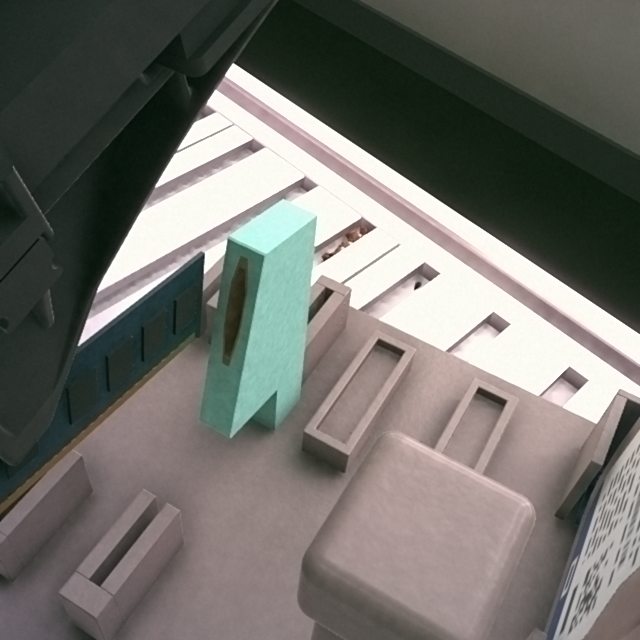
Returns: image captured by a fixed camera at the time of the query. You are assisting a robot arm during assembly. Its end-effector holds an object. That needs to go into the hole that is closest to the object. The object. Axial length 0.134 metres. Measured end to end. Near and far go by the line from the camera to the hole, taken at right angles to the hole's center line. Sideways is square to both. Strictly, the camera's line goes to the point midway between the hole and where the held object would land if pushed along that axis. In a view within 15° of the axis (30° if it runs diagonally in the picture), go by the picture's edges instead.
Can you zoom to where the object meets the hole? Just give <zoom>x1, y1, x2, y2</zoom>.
<zoom>0, 150, 360, 510</zoom>
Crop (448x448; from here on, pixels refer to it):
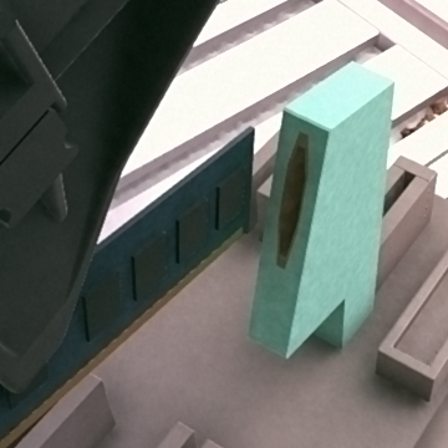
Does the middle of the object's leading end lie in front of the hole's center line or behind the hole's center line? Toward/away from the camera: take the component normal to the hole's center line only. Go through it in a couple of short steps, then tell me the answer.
Leading end at (249, 179), hole at (291, 203)
Gap along the axis ≈ 2.5 mm
Pushed straight in, it lands at (256, 175)
Its miss has a component of 9.9 px away from the viewer
Scale that way ≈ 3.16 px/mm
Offset = 9.9 / 3.16 = 3.1 mm
Final answer: Behind
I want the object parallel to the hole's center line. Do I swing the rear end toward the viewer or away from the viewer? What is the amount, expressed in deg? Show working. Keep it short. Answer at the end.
Leading end at (249, 179)
50 mm back along its center line: (90, 315)
If it were straight, that would be at (92, 296)
The difference has a component of 16.1 px away from the viewer
At about 3.06 px/mm, that's 16.1 / 3.06 = 5.3 mm
Its rear end leans asin(5.3 / 50) = 6° that way, so its leading end points toward the viewer
Final answer: 6° toward
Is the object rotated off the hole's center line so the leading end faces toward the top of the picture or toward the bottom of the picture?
Up
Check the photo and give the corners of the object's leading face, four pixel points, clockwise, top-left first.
(250, 125), (255, 128), (249, 228), (244, 226)
